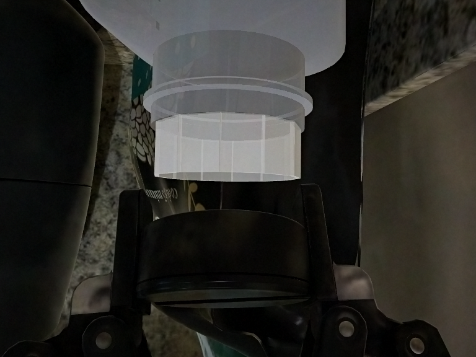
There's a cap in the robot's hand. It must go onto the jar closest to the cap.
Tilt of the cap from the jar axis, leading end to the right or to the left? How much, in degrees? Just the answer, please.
1 deg left

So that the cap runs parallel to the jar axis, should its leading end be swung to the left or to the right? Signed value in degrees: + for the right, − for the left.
1

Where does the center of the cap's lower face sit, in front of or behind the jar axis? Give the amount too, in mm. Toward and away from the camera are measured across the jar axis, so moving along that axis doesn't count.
Can't tell exactly from this view: somewhere between 11.0 mm in front and 10.0 mm behind. A closer look or another angle would help.

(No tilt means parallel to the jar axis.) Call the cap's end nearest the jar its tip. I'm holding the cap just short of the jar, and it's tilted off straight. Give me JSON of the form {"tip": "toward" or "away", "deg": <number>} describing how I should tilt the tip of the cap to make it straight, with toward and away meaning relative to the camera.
{"tip": "toward", "deg": 21}

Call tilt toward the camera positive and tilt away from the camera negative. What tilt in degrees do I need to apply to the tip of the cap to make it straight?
+21°

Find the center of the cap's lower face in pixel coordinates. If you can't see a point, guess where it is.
(224, 235)

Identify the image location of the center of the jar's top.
(227, 177)

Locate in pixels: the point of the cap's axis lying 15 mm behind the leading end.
(224, 282)

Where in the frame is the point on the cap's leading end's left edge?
(143, 235)

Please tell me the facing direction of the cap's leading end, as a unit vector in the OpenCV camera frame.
[-0.01, -0.91, 0.41]

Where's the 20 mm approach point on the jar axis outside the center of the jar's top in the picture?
(225, 239)

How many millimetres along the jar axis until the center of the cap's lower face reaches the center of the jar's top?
18.9 mm

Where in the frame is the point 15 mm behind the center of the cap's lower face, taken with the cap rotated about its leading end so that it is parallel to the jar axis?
(223, 281)

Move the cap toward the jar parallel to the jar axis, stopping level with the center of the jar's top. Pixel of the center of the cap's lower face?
(225, 178)
